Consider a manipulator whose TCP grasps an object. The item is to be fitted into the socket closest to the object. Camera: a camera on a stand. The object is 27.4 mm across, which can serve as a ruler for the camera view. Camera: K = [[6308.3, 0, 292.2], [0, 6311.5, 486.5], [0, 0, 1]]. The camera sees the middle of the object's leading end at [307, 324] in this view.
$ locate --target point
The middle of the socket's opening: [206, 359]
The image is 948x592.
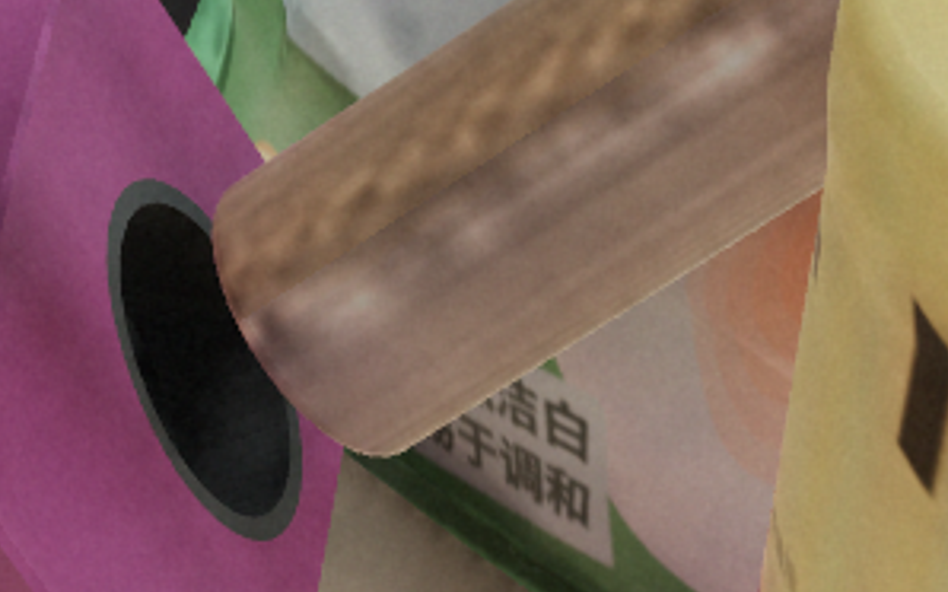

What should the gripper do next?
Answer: Swing the object's tail end 10.9 degrees toward the bottom of the picture and 2.6 degrees away from the viewer, pivoting on its leading end. Then push it straight in.
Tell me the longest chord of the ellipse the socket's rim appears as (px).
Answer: 332
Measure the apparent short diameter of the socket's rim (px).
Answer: 130
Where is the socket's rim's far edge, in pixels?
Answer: [266, 336]
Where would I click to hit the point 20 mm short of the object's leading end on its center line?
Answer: [486, 209]
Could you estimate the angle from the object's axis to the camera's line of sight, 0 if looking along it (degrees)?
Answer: 65.7
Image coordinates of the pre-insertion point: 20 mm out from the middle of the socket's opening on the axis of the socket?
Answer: [406, 283]
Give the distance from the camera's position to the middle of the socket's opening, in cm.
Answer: 55.1 cm
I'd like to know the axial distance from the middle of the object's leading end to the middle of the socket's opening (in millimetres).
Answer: 10
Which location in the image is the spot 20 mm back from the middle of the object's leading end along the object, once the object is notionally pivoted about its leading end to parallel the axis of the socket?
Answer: [509, 248]
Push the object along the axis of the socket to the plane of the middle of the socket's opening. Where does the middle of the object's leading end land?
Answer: [209, 361]
